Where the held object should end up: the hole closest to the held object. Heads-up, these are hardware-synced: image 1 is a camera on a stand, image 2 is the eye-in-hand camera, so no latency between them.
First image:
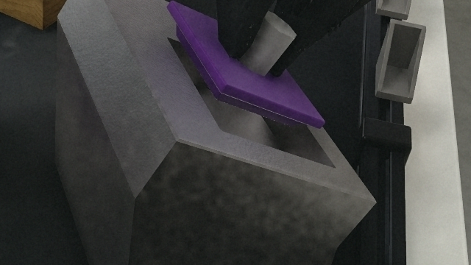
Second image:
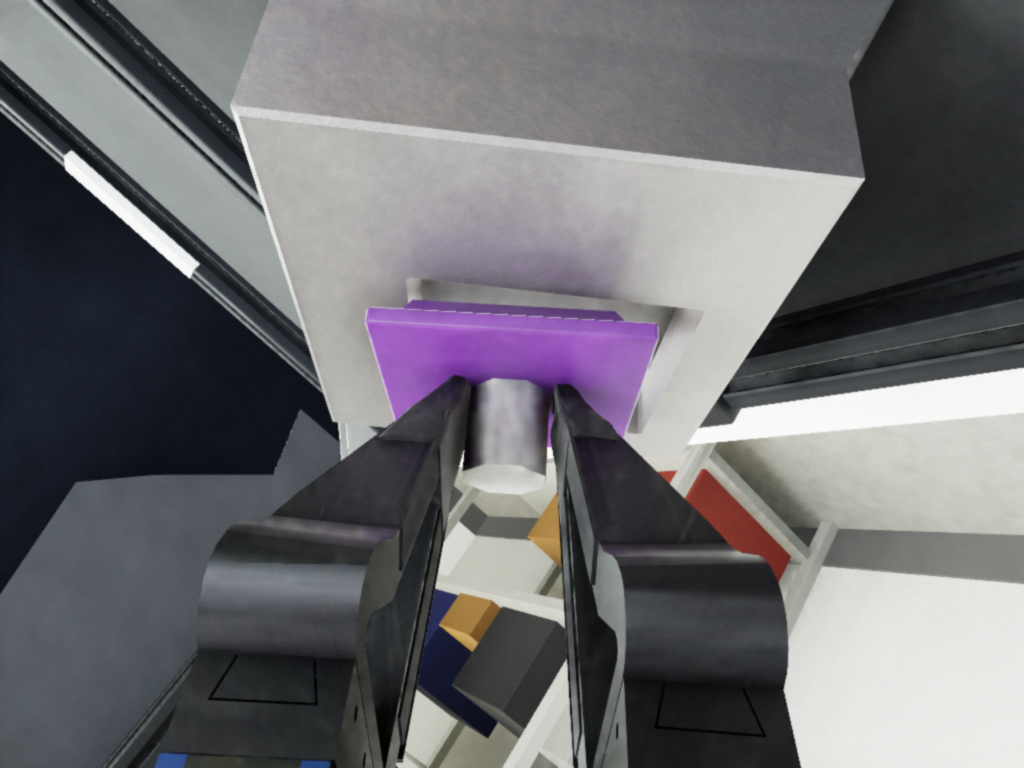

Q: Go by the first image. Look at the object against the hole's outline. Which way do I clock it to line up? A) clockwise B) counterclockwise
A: A
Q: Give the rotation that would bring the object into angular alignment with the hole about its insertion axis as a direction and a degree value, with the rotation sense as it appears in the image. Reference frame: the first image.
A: clockwise 3 deg
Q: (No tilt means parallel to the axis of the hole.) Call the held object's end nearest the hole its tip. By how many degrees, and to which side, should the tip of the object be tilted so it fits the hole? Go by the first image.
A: 2° to the right
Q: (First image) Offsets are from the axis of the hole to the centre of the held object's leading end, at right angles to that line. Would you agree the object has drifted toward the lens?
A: No
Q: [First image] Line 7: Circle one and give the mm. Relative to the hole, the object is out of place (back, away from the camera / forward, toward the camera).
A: Back, away from the camera, 1.4 mm
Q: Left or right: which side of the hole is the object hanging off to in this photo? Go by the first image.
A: left
